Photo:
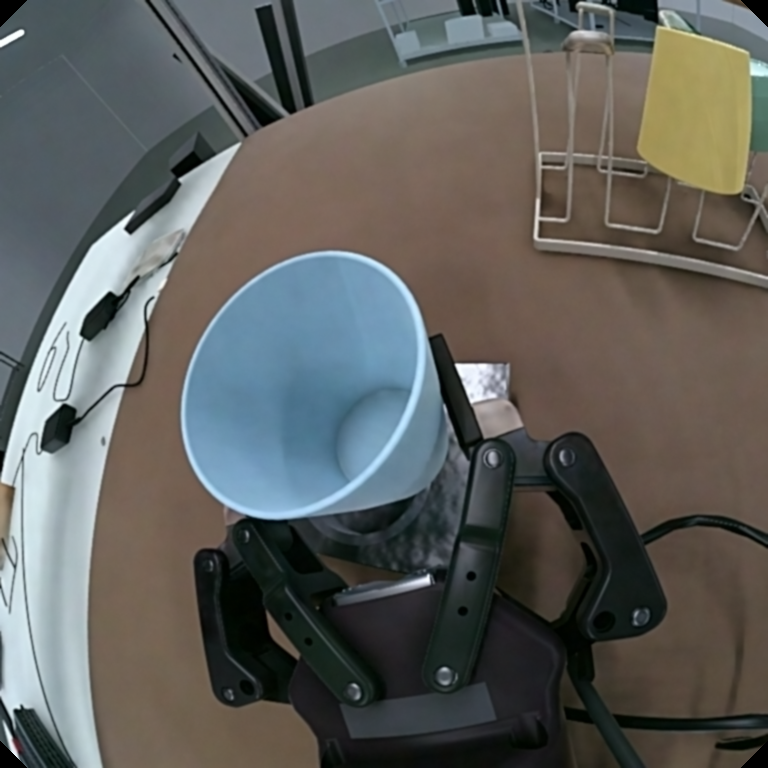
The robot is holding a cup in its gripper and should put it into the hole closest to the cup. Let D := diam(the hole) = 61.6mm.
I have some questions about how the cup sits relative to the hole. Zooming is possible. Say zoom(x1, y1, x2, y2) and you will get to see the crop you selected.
zoom(200, 180, 610, 590)
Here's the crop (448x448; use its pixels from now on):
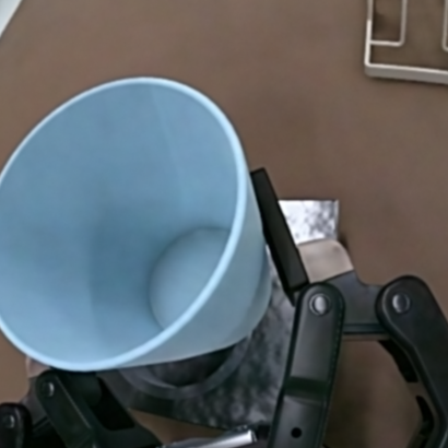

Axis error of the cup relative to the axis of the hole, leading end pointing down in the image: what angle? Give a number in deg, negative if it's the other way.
-3

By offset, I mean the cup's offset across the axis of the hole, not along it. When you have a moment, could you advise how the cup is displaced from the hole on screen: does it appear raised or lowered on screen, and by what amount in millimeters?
Raised, 10.6 mm

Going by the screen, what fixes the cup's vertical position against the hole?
Bring it lower

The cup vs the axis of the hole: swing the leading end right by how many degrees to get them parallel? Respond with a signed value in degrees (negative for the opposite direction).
0

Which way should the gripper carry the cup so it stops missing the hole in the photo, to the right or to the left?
It should carry it to the left.
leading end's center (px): (207, 286)
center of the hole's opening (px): (173, 319)
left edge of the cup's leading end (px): (148, 292)
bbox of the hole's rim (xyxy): [115, 256, 240, 387]
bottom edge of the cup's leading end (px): (208, 352)
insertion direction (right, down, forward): [0.34, 0.40, 0.85]
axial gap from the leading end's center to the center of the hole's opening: 11.1 mm
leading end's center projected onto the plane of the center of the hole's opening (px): (215, 293)
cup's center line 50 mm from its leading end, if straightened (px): (153, 243)
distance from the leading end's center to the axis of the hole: 22.3 mm
